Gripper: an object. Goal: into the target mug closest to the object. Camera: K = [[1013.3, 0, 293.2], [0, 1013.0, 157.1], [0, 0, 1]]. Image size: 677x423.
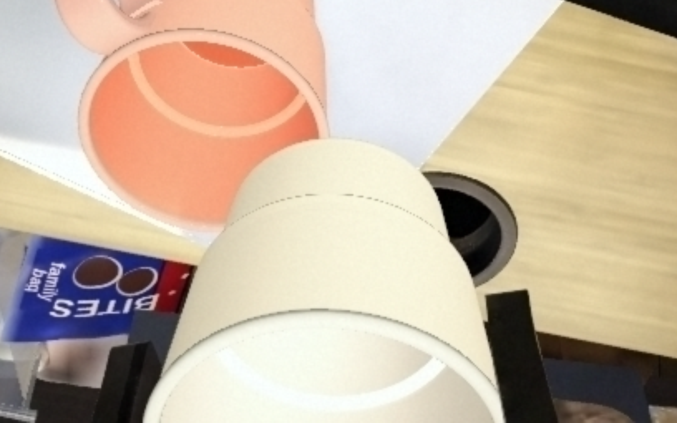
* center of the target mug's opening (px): [202, 141]
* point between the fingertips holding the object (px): [324, 338]
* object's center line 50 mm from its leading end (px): [329, 387]
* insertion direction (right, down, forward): [0.08, -0.63, 0.78]
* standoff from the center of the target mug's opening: 27.7 mm
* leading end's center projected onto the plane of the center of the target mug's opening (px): [341, 146]
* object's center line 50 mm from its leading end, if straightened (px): [324, 407]

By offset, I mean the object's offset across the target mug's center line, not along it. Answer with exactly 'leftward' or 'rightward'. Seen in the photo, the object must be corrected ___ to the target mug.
leftward

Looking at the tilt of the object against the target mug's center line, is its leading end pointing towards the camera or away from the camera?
away

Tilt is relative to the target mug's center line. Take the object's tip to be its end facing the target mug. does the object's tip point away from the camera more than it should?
yes

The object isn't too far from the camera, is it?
No, it isn't.

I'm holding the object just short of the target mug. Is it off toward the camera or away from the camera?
It's off toward the camera.
